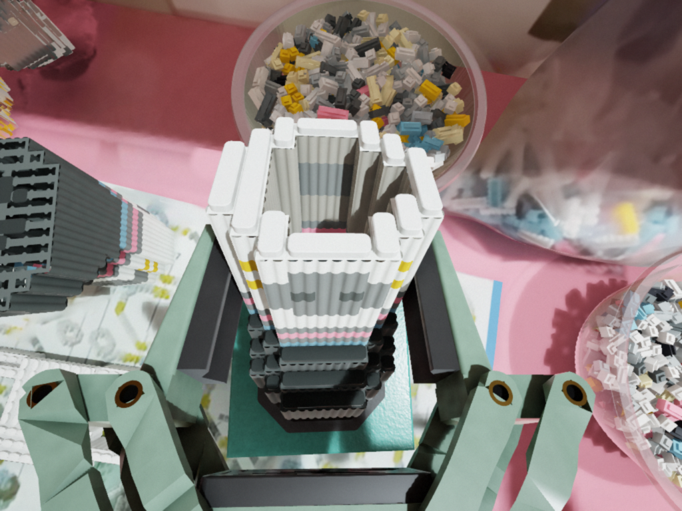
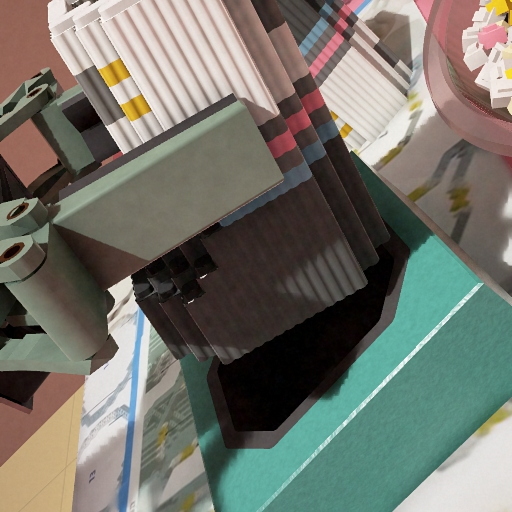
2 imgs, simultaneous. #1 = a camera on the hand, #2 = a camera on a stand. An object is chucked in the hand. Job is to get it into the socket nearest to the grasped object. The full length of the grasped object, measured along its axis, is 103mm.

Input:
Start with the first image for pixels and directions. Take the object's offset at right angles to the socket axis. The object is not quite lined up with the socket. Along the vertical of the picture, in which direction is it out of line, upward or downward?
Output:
Upward
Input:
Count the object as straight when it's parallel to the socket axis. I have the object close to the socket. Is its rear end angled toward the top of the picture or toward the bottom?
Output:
Top
